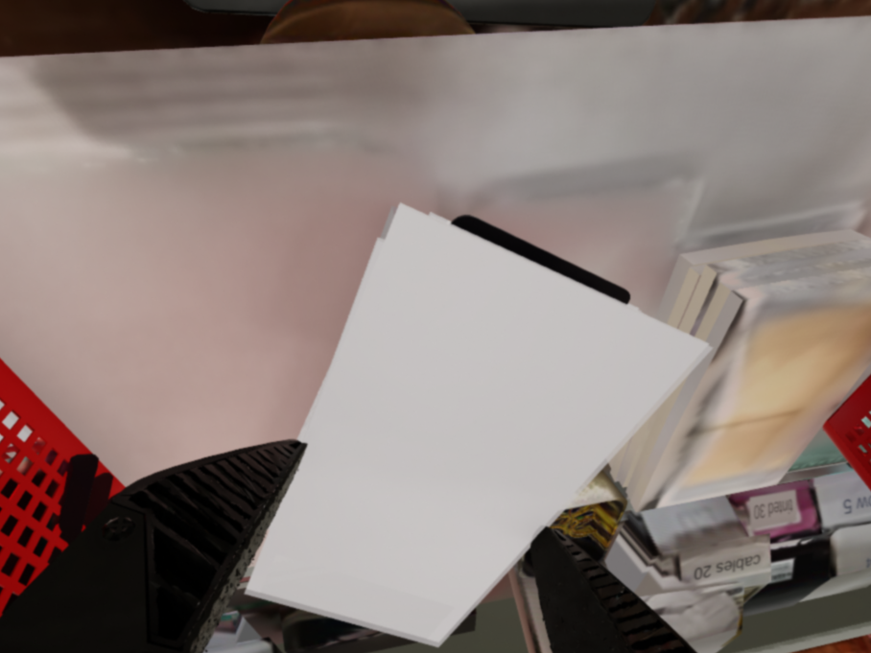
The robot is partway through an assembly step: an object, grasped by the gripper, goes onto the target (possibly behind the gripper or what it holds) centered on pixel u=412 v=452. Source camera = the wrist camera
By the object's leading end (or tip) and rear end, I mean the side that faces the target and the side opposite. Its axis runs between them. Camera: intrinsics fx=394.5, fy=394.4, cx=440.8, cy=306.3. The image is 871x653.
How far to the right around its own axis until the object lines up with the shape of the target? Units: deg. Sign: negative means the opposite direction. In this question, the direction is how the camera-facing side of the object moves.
-1
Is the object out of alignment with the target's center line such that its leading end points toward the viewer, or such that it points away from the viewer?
Away
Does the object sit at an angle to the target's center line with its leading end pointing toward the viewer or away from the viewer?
Away
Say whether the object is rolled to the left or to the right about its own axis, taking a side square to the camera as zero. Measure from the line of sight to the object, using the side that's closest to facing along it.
Right
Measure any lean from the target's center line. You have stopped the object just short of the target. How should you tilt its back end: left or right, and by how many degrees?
Right, 11°
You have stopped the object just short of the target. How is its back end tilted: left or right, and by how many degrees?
Left, 11°
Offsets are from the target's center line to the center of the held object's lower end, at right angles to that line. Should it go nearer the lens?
No
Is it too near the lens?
Yes
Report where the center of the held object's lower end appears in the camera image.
(425,493)
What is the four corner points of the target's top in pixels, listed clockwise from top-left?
(377,239), (621,316), (428,555), (261,551)
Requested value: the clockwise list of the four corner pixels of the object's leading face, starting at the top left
(400,202), (708,343), (438,641), (246,588)
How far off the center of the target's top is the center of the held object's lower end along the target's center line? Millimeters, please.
26.8 mm
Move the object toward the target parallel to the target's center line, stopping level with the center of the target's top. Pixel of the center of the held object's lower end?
(417,428)
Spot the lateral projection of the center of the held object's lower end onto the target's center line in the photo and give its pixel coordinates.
(419,517)
